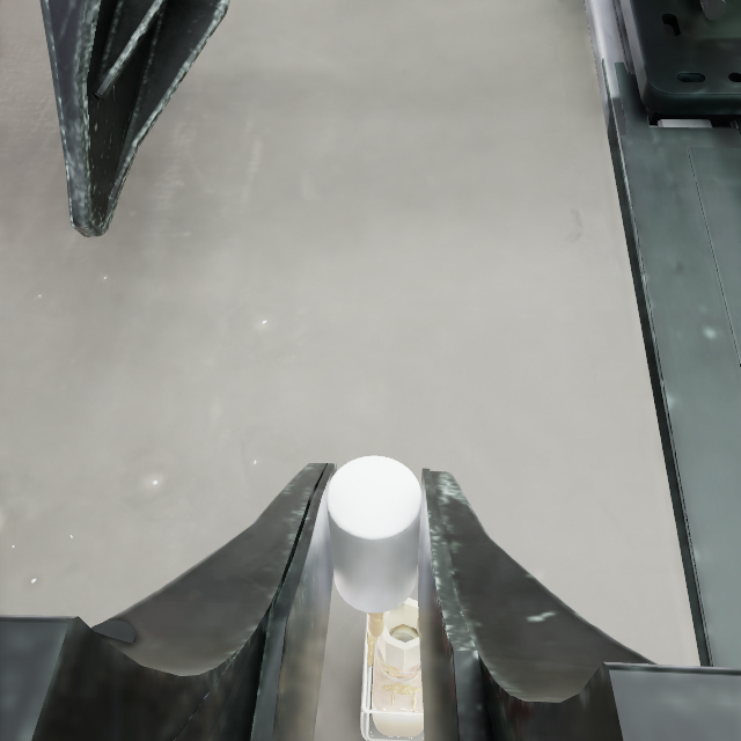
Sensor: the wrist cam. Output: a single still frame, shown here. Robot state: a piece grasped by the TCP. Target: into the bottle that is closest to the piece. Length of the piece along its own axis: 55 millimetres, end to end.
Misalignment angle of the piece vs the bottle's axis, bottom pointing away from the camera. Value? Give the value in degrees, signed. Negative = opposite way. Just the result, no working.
-6
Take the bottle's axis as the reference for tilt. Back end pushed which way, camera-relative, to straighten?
Toward the camera.
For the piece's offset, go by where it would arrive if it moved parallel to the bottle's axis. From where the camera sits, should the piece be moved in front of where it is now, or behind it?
behind
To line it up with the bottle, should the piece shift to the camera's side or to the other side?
the other side
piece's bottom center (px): (376, 631)
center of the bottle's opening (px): (404, 622)
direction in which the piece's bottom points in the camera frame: [0.01, 0.63, 0.78]
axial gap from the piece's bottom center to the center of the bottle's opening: 1 mm
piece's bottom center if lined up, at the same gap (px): (404, 620)
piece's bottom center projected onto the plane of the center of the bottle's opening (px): (376, 633)
